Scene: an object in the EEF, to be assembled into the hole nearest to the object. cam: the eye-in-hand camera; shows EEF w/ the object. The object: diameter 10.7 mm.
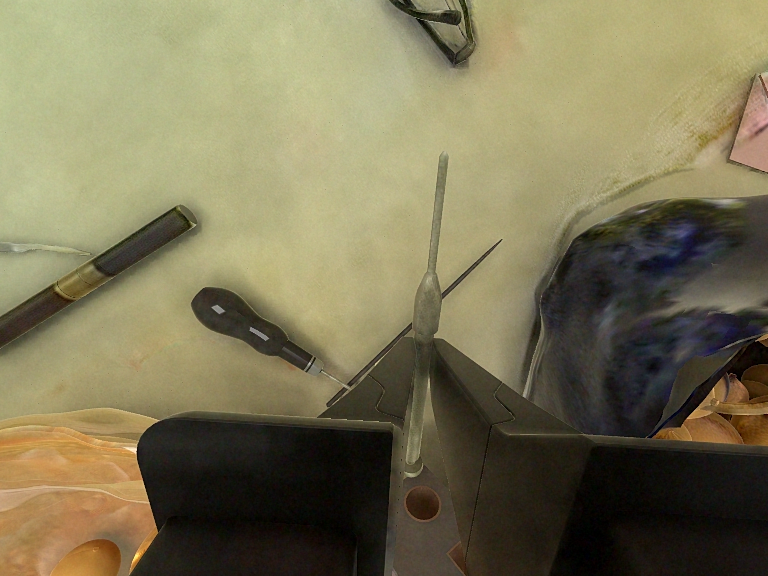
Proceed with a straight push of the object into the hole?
No. Tilt the object's rear end 5° left and 7° away from the camera, pivoting on its leading end. Move the object 5.5 mm right and 2.1 mm toward the camera. Then push it straight in.
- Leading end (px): (409, 467)
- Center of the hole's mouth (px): (422, 502)
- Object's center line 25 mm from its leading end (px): (414, 426)
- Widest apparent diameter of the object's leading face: 25 px
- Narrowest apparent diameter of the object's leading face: 22 px
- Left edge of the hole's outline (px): (405, 501)
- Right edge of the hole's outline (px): (439, 504)
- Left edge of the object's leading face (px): (397, 466)
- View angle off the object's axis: 34°
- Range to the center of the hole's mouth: 16.3 cm
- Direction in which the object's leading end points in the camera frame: [-0.03, 0.90, 0.44]
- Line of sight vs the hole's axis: 37°
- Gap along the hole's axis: 17.3 mm
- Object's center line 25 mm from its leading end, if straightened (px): (409, 419)
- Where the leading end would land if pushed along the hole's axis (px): (409, 497)
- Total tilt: 9°
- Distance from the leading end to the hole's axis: 5.9 mm
